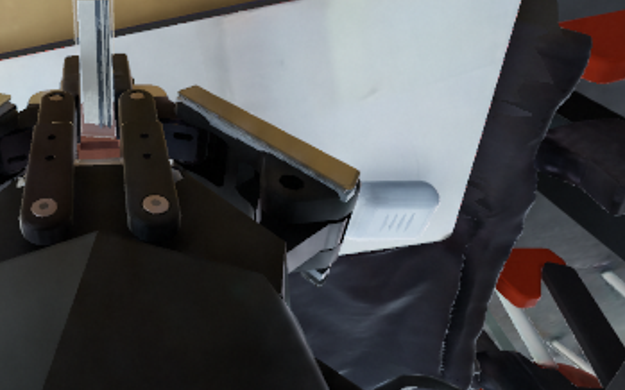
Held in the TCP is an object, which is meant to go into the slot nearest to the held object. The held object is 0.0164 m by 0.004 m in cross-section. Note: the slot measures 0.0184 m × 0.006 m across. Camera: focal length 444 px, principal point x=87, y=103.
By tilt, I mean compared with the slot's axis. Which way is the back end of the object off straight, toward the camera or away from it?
Away from the camera, by 7°.
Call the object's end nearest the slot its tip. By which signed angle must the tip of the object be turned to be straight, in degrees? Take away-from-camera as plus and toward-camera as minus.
+7°
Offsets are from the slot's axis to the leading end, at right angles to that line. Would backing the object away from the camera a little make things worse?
Yes
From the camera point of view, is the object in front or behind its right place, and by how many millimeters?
Behind, 2.1 mm
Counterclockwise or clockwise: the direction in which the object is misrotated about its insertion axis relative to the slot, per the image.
clockwise
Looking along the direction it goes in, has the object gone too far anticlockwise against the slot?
No
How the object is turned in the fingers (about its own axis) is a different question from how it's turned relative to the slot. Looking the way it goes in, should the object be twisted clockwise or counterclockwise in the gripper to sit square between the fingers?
It should be twisted counterclockwise in the gripper.
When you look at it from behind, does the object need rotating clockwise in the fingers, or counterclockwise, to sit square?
counterclockwise
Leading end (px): x=98, y=135
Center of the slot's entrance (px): x=99, y=145
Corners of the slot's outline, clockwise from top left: x=79, y=142, x=118, y=140, x=119, y=148, x=79, y=150
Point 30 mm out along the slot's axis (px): x=97, y=90
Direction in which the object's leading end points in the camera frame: [0.05, 0.90, 0.43]
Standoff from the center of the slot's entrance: 0.0042 m
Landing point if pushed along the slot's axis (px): x=98, y=142
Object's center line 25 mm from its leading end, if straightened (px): x=96, y=89
